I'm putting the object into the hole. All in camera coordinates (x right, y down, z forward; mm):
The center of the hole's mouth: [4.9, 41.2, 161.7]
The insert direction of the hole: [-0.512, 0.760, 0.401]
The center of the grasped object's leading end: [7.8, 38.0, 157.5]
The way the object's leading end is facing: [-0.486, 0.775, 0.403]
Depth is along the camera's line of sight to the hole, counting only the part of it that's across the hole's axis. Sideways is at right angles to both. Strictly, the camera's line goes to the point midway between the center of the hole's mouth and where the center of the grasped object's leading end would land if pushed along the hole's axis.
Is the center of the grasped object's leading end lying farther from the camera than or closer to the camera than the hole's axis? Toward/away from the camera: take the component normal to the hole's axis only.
closer

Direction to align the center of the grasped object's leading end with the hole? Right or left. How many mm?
left, 1.1 mm

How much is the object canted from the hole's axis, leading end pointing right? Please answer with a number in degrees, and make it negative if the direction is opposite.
2
